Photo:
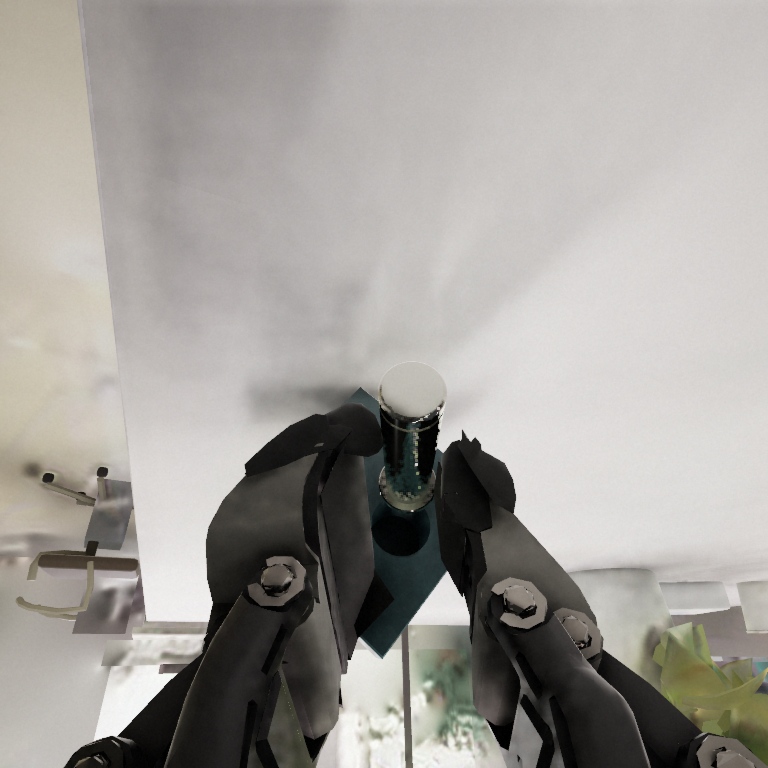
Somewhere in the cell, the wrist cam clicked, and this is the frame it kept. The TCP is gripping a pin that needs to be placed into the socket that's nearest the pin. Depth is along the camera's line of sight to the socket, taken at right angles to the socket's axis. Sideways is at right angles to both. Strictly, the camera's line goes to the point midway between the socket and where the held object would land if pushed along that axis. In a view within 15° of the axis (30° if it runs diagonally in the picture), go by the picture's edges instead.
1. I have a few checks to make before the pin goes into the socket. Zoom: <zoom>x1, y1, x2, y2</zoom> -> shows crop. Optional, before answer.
<zoom>310, 340, 570, 600</zoom>
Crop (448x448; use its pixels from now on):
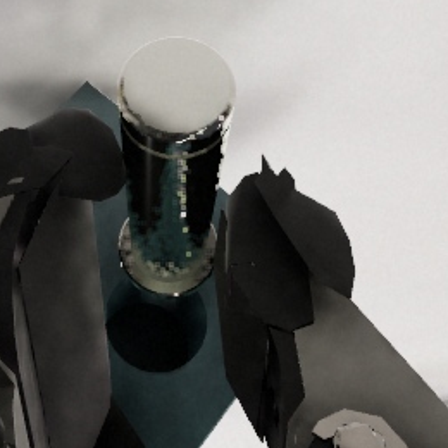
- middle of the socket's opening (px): (156, 318)
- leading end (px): (168, 250)
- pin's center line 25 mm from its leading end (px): (170, 198)
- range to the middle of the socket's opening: 15.0 cm
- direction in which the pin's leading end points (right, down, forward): [0.03, 0.47, 0.88]
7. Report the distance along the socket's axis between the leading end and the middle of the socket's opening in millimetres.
Unclear from nearly end-on: about 4 to 20 mm. A side view would settle it.
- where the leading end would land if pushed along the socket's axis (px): (157, 279)
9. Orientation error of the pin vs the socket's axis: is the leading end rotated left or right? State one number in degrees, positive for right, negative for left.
+4.7
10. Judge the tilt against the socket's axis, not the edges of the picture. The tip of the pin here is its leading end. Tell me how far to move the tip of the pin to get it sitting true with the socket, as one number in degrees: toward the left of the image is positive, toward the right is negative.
4.7°
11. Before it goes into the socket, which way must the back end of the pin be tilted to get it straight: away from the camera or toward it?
The back end must be tilted 3.4° away from the camera.
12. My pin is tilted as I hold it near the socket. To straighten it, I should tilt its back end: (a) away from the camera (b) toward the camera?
a
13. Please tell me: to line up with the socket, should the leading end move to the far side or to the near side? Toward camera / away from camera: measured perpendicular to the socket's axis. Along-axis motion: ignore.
near side
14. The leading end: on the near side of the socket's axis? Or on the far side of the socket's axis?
far side
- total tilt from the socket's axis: 5.8°
